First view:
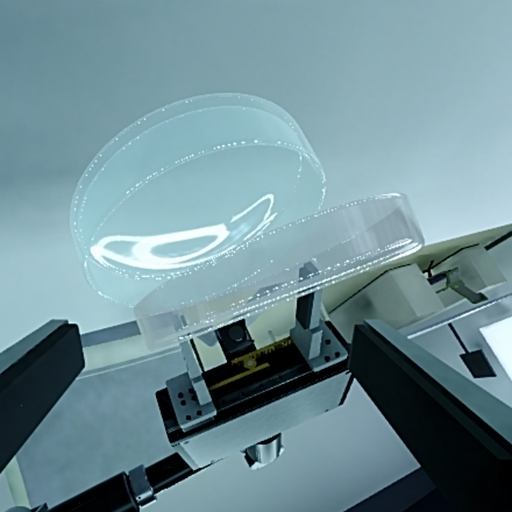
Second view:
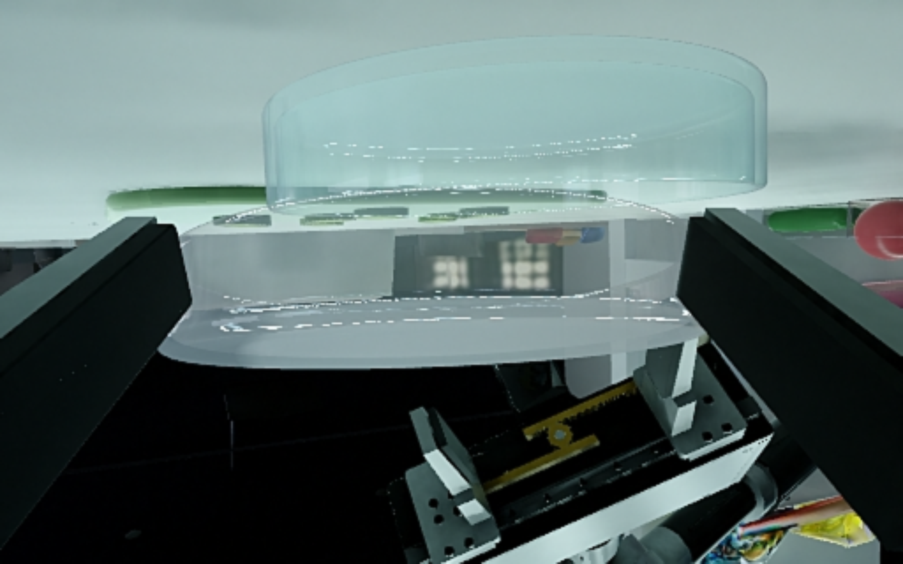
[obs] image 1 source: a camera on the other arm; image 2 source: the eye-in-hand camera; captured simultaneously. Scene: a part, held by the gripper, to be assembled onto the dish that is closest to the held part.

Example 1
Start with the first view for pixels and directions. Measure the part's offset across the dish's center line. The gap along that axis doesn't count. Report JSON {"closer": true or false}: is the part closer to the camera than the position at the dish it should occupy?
{"closer": false}
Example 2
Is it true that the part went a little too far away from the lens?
Yes
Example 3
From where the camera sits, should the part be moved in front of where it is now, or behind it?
in front
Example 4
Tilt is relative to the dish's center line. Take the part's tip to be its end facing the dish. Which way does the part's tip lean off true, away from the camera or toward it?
Toward
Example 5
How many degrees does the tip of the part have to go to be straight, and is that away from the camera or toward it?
15°, away from the camera
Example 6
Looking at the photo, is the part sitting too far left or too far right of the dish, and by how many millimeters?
Too far right, 15.5 mm
